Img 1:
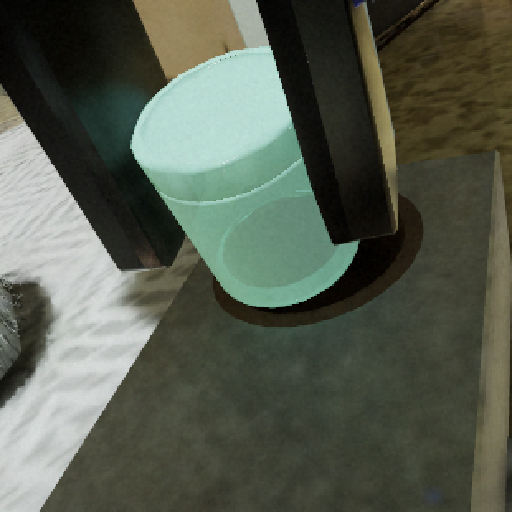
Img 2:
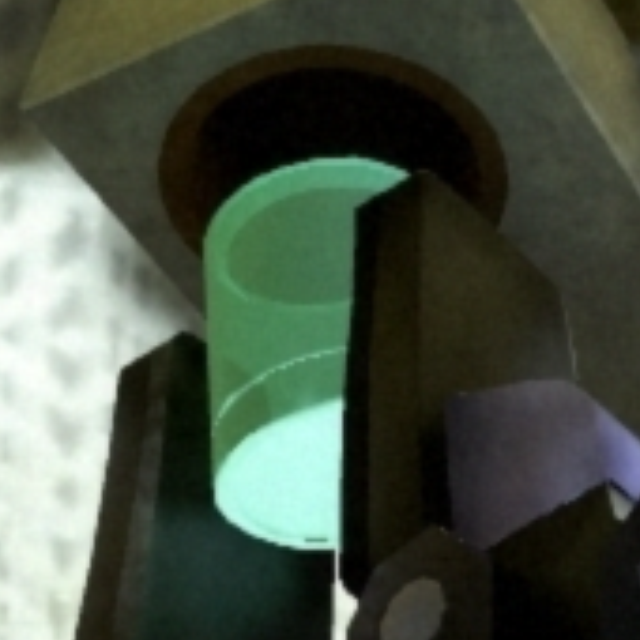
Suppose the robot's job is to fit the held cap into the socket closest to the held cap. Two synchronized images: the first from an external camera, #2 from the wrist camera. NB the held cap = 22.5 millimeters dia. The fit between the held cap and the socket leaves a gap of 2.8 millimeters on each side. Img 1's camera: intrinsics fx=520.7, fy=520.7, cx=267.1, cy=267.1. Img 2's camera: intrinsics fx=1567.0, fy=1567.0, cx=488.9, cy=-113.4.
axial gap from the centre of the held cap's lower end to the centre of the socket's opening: 2.9 mm
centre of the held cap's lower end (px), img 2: (323, 235)
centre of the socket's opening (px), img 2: (333, 185)
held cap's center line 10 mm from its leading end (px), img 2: (334, 322)
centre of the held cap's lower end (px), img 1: (285, 245)
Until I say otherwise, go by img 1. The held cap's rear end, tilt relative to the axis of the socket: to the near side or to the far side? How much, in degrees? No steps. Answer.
12° to the near side
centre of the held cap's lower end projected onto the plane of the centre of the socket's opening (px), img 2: (326, 214)
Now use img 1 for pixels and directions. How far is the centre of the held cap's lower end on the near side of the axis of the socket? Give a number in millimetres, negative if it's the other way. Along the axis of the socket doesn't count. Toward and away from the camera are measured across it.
+1.2
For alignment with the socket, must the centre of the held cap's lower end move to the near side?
no
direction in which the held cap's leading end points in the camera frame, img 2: [-0.17, -0.62, 0.77]
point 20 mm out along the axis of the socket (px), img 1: (266, 130)
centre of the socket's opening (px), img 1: (312, 247)
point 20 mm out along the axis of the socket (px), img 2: (315, 346)
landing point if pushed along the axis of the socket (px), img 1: (291, 260)
